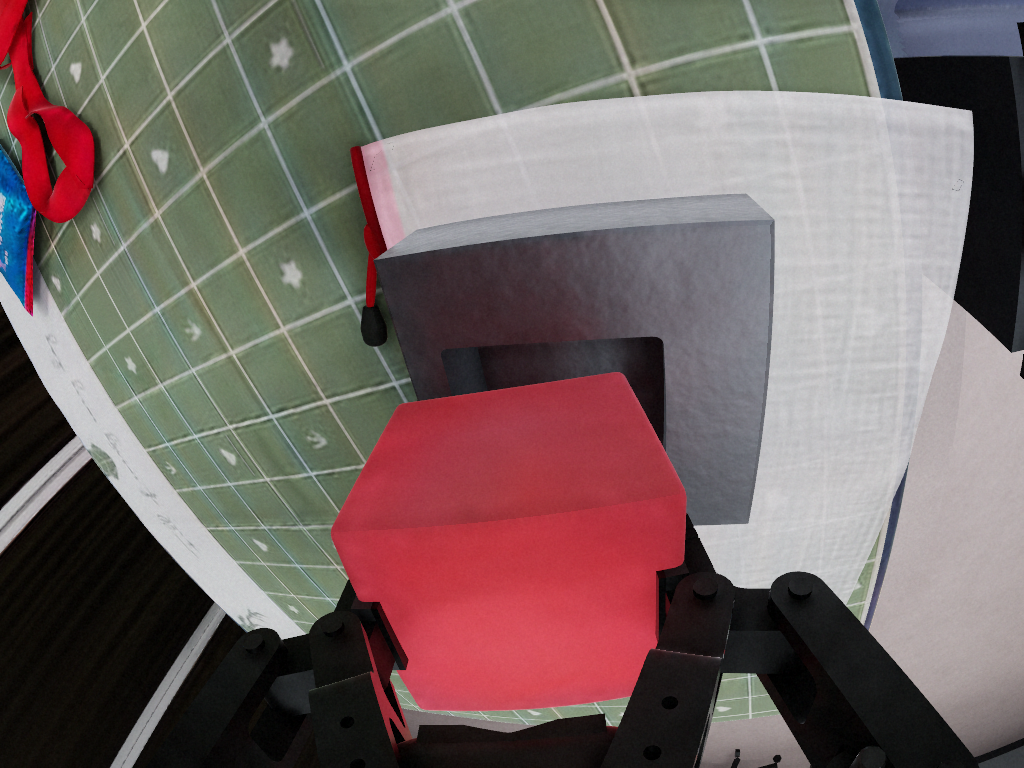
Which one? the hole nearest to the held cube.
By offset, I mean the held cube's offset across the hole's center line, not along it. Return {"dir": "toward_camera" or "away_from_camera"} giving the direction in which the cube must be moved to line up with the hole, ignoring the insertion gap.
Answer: {"dir": "toward_camera"}
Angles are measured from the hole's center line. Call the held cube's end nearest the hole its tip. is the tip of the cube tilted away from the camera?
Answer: yes
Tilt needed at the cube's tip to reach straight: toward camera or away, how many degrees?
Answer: Toward, 12.9°
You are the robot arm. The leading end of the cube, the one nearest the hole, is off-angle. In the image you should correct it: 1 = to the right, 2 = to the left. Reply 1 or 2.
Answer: 1
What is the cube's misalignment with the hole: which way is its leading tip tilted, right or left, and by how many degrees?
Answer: Left, 9.7 degrees
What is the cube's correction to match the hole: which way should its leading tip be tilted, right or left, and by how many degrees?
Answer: Right, 9.7 degrees
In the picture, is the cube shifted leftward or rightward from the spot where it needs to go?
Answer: It's shifted leftward.
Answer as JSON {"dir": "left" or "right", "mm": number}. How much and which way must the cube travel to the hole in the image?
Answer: {"dir": "right", "mm": 8.0}
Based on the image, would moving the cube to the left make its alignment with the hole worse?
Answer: Yes
